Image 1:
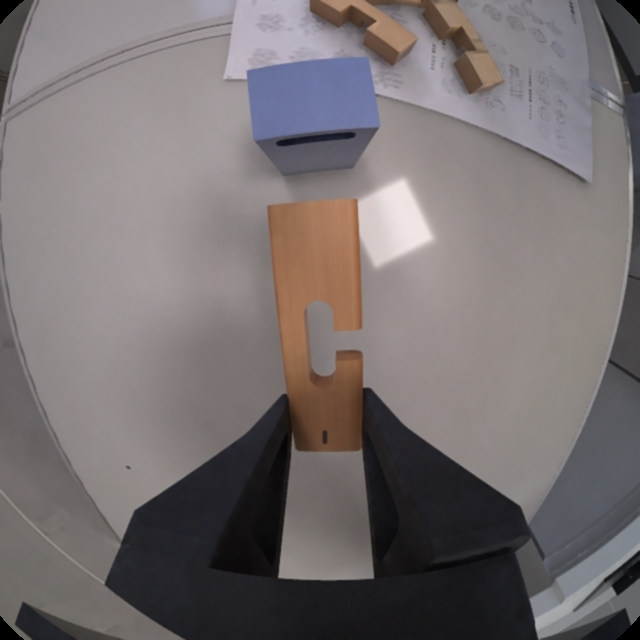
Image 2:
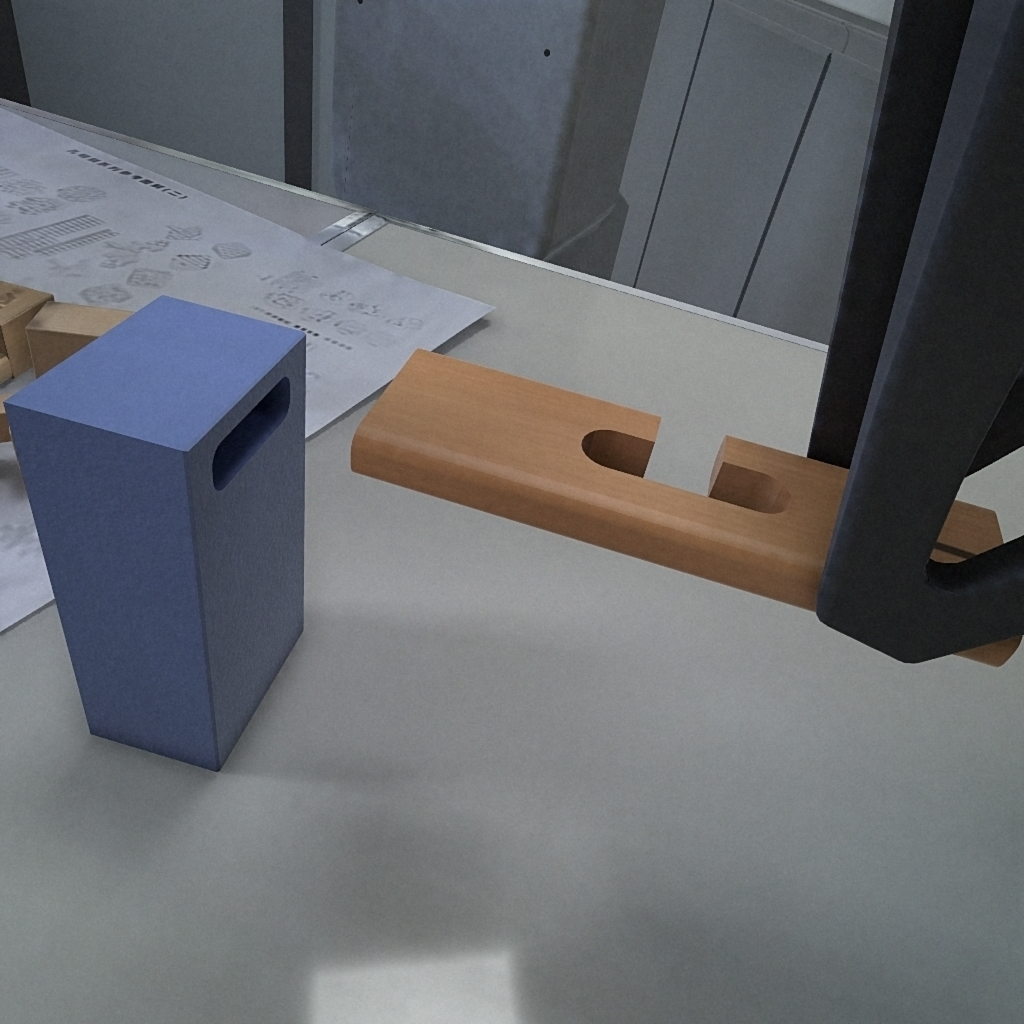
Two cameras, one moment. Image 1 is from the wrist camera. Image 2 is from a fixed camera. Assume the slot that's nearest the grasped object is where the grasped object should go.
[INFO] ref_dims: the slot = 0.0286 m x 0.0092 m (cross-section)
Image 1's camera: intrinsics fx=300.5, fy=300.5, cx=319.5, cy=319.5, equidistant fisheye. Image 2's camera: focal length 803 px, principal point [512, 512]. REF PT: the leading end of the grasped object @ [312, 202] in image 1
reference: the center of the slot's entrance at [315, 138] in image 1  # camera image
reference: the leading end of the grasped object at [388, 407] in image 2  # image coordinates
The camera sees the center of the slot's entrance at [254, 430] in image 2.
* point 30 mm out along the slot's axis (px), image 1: [326, 218]
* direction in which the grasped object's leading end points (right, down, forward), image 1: [-0.06, -0.95, -0.31]
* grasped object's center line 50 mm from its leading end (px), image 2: [703, 499]
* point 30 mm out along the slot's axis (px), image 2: [421, 475]
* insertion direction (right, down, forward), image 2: [-0.96, -0.26, 0.07]
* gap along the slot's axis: 24.5 mm
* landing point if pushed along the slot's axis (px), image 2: [239, 367]
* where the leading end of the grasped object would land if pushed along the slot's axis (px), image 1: [302, 128]
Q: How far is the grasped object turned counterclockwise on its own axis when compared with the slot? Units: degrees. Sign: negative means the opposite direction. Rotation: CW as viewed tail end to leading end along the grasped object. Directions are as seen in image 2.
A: +5
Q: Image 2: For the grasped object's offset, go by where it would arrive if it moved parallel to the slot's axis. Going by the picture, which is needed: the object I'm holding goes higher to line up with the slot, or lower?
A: lower
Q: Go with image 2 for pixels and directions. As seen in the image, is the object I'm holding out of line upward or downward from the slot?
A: upward
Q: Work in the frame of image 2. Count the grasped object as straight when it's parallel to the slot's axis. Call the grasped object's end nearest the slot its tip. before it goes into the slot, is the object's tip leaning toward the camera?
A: no
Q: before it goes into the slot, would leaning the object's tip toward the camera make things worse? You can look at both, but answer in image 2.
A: no
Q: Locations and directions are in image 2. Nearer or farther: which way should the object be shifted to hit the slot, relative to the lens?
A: Farther
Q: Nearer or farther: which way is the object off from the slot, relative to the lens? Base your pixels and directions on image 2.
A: Nearer
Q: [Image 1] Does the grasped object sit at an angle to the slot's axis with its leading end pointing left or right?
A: right
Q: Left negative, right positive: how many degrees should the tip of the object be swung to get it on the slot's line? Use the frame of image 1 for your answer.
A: -3°
